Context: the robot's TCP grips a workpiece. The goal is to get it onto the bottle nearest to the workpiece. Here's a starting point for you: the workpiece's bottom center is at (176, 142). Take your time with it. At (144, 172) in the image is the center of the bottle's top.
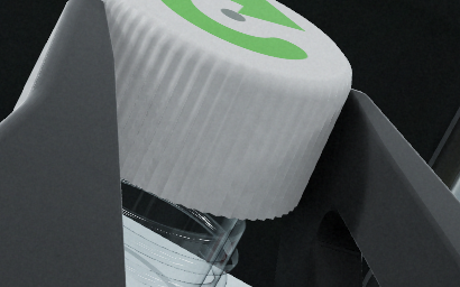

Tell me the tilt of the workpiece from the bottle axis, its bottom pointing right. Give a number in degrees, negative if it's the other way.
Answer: 3
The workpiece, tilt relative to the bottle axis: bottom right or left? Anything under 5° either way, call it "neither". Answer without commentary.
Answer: neither
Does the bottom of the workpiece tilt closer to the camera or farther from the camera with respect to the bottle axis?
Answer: Farther
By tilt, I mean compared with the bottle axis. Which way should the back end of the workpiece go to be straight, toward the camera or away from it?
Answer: Away from the camera, by 3°.
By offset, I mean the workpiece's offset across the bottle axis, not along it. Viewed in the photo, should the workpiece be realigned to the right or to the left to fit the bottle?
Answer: Left
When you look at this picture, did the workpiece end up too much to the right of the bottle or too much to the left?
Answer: right
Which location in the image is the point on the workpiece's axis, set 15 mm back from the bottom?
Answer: (226, 30)
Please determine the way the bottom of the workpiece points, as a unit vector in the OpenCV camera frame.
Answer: [-0.39, 0.89, 0.22]
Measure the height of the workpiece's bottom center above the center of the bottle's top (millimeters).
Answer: 5.1 mm
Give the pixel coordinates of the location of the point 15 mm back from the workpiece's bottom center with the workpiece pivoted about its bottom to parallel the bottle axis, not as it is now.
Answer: (234, 32)
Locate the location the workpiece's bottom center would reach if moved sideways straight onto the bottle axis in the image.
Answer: (164, 135)
